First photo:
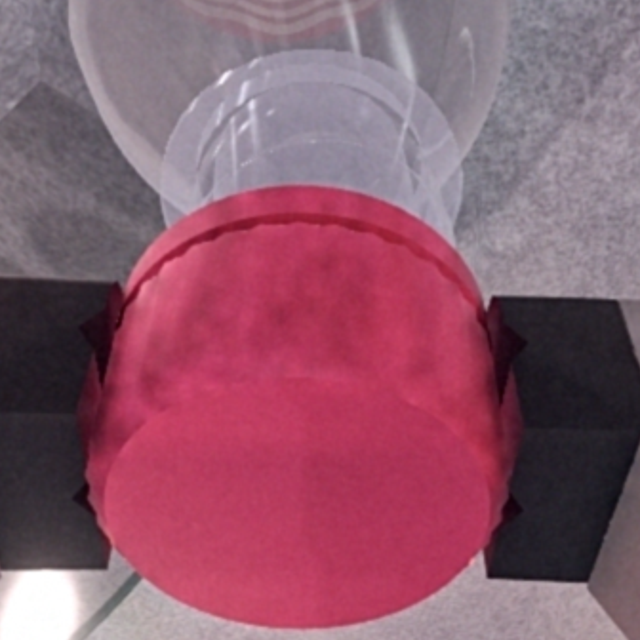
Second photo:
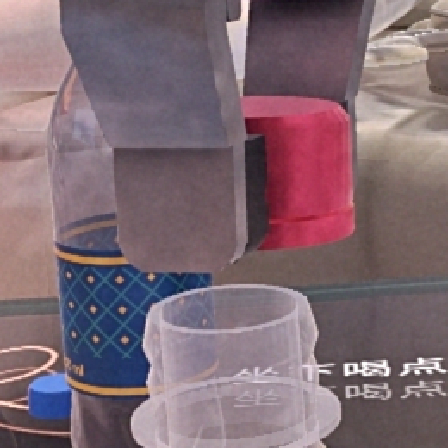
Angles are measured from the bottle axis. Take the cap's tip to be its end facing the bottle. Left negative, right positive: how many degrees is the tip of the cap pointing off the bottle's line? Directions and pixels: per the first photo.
4.4°

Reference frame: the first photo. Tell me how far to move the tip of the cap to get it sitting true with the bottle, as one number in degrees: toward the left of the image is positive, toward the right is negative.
4.4°

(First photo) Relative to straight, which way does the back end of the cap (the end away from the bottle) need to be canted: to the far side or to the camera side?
Far side

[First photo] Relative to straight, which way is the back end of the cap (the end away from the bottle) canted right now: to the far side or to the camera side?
Camera side

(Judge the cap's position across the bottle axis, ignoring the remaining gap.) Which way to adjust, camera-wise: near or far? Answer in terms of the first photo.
Far.

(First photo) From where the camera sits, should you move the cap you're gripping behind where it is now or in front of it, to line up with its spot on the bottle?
Behind

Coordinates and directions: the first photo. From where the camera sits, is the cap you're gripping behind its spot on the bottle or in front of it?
In front

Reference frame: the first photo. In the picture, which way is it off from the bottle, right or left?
left
